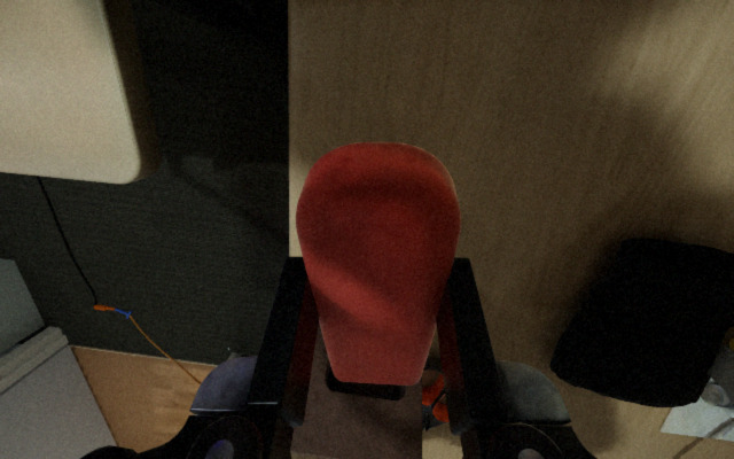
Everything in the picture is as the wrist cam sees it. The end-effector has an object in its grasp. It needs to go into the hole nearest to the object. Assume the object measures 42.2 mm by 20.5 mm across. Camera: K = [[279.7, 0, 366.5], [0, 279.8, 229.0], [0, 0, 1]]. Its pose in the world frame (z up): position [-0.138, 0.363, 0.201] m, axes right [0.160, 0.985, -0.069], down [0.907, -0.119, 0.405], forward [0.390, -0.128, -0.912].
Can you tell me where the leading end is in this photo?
x=377, y=360
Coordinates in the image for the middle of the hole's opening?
x=366, y=371
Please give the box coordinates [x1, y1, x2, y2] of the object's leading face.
[332, 338, 421, 385]
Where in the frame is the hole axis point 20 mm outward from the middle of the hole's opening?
x=369, y=363
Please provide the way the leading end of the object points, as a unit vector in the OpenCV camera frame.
[0.02, 0.69, 0.72]
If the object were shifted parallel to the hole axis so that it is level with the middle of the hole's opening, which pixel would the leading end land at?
x=371, y=375
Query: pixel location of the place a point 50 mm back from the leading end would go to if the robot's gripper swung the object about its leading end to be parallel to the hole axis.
x=390, y=325
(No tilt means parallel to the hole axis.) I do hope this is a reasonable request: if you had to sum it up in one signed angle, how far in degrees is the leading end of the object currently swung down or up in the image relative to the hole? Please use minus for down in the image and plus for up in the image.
-6°
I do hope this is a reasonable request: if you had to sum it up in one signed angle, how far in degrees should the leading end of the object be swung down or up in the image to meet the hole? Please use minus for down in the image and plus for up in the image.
+6°
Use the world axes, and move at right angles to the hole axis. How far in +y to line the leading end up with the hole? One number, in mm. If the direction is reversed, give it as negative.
-2.6
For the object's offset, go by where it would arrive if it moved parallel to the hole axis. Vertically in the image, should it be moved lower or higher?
Higher
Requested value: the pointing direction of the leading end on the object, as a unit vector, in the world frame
[0.91, -0.15, -0.38]
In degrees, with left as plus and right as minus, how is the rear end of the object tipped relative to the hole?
+5°
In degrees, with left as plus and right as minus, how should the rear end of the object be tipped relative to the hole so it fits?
-5°
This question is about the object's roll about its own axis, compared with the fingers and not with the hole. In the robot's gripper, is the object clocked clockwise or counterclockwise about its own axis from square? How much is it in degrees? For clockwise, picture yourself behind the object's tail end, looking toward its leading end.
clockwise, 1 degree
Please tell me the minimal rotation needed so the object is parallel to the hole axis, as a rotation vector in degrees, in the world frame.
[-1, 6, -5]
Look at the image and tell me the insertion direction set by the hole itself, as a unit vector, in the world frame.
[0.85, -0.24, -0.47]
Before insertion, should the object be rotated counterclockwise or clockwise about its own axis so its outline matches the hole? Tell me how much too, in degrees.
clockwise, 4 degrees
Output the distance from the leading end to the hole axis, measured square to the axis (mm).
3.7 mm
